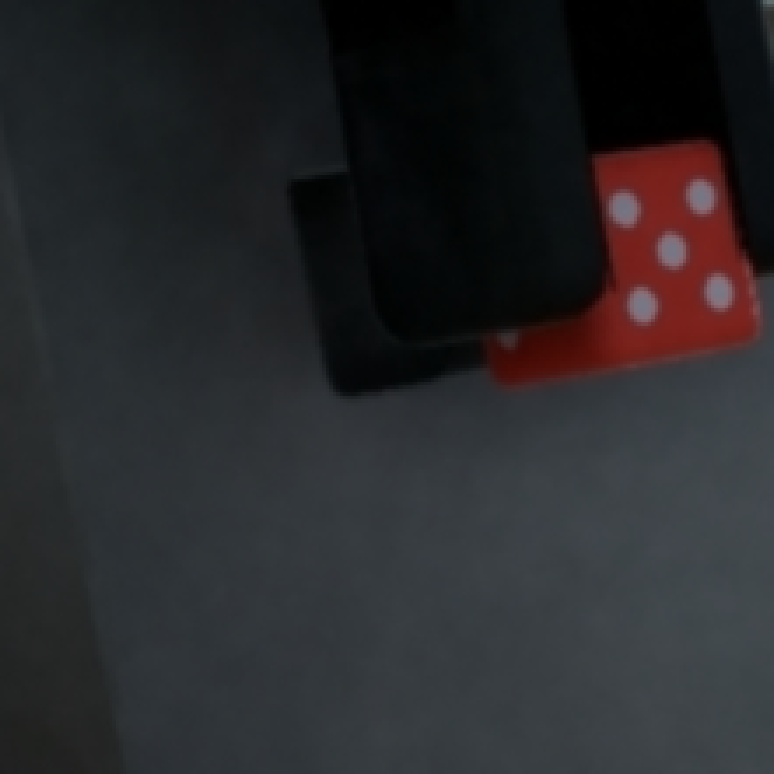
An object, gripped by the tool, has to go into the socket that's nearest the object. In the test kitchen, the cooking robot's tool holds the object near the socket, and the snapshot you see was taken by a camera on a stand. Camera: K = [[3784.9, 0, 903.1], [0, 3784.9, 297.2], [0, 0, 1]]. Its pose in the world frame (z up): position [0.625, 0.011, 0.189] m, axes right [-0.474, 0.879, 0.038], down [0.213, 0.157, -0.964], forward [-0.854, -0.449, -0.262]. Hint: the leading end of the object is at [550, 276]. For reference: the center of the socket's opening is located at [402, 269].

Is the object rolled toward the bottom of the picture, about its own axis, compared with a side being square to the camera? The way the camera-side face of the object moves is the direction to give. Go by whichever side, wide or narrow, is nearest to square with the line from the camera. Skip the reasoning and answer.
no

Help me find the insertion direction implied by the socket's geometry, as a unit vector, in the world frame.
[-0.29, -0.89, -0.35]

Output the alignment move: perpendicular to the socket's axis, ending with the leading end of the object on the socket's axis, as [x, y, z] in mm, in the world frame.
[-0.6, -1.0, 3.0]
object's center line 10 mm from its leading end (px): [629, 259]
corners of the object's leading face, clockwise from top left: [447, 188], [612, 164], [649, 361], [485, 392]
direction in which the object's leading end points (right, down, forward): [-0.64, 0.12, 0.76]
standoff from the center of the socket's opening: 19 mm
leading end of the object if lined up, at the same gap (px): [543, 234]
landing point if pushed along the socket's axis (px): [408, 310]
